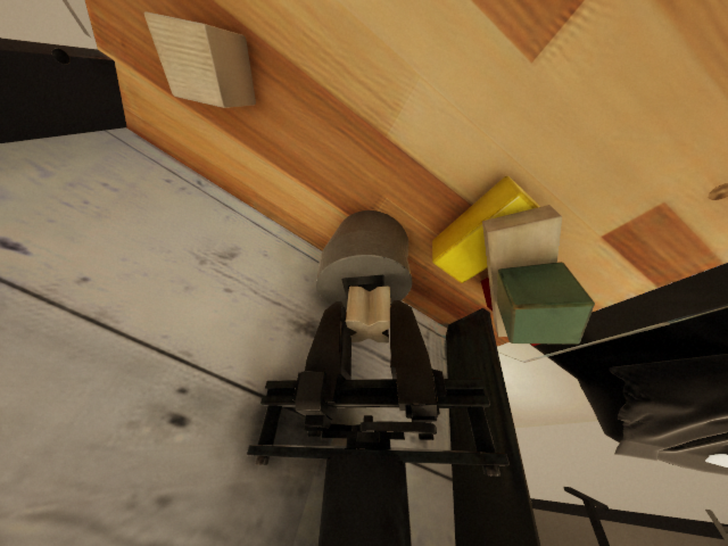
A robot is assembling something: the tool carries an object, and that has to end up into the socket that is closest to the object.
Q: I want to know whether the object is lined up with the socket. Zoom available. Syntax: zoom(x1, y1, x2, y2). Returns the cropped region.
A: zoom(300, 200, 440, 340)
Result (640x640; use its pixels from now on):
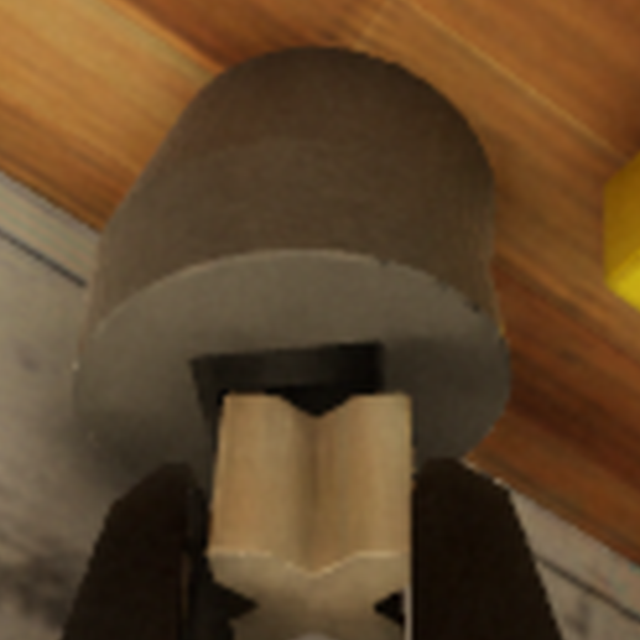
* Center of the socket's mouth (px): (293, 405)
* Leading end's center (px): (316, 449)
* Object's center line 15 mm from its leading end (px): (314, 540)
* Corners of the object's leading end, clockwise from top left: (223, 390), (408, 392), (398, 501), (235, 498)
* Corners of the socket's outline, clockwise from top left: (187, 355), (384, 340), (386, 449), (215, 462)
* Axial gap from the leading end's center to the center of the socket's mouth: 11.5 mm
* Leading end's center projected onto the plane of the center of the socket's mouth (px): (312, 383)

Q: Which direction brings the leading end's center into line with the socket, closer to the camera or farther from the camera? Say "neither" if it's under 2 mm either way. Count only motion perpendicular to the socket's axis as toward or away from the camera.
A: Farther

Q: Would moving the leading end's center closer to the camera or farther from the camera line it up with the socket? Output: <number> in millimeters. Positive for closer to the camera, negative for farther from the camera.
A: -5.5

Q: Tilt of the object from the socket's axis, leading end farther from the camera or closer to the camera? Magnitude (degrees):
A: 5 degrees farther

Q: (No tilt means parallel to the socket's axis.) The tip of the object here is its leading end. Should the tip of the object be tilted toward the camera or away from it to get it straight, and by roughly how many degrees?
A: Toward the camera, 5°

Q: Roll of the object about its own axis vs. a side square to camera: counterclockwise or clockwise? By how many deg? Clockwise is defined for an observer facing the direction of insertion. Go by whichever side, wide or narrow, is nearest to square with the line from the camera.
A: 1 degree counterclockwise

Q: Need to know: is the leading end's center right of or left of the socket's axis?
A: Right

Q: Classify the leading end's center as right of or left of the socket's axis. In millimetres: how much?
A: 3.0 mm right
